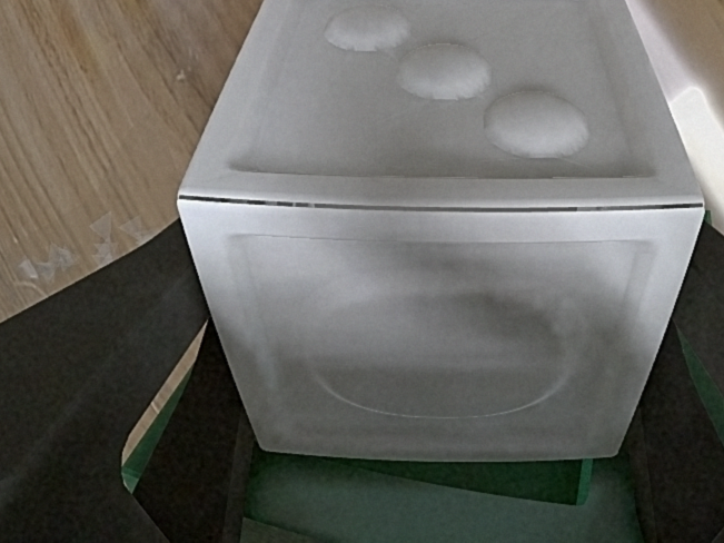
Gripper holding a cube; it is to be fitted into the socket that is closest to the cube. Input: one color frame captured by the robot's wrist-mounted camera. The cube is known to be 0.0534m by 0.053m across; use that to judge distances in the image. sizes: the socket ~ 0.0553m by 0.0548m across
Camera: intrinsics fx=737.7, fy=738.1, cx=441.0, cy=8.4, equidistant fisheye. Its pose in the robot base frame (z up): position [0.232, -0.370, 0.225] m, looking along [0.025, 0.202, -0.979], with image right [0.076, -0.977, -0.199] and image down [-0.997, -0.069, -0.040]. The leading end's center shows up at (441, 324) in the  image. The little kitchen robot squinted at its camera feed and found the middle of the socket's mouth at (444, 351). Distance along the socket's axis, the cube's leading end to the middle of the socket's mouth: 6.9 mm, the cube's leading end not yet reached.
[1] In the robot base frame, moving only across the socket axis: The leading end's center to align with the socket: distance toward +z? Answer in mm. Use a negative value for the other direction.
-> 0
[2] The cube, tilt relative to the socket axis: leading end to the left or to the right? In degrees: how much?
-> 1° left
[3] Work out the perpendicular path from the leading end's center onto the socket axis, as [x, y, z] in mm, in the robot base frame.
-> [0.0, -0.5, -0.1]
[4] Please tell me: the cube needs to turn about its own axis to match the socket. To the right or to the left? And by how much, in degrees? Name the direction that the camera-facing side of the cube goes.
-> 13° left
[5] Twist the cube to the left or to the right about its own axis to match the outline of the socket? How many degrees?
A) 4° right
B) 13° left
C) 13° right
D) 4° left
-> B
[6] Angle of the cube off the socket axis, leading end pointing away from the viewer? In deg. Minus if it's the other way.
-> +8
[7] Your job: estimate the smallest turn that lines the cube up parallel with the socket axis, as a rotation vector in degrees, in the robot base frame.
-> [-1, 8, 2]
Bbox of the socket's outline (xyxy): [233, 235, 611, 506]
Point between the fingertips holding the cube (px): (442, 192)
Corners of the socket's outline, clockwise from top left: (348, 235), (611, 271), (586, 506), (233, 434)
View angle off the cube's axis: 37°
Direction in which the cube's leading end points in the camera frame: [-0.01, 0.88, 0.48]
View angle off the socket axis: 43°
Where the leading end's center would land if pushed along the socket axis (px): (441, 351)
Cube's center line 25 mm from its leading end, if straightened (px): (440, 207)
